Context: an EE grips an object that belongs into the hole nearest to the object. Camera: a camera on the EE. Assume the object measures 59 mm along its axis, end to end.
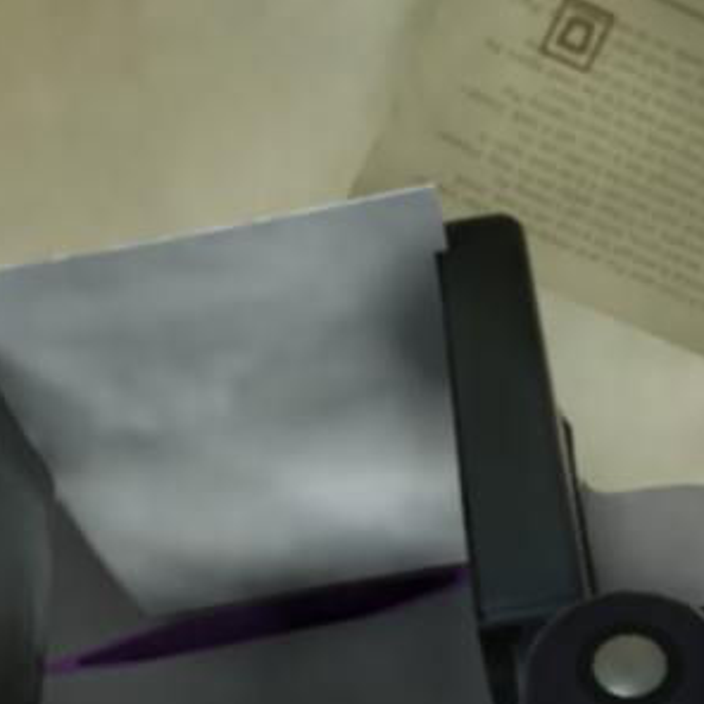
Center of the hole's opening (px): [265, 620]
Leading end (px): [333, 585]
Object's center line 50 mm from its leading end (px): [195, 303]
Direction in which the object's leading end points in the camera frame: [0.21, 0.62, 0.76]
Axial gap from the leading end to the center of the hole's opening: 1.0 mm
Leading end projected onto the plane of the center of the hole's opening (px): [335, 591]

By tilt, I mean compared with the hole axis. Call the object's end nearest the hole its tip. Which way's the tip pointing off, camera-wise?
Away from the camera.

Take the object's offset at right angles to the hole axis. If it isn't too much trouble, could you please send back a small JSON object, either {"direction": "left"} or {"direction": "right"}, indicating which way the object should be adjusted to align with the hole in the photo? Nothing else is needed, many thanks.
{"direction": "left"}

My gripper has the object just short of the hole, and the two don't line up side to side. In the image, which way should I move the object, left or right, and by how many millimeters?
Left, 7.3 mm
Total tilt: 14°
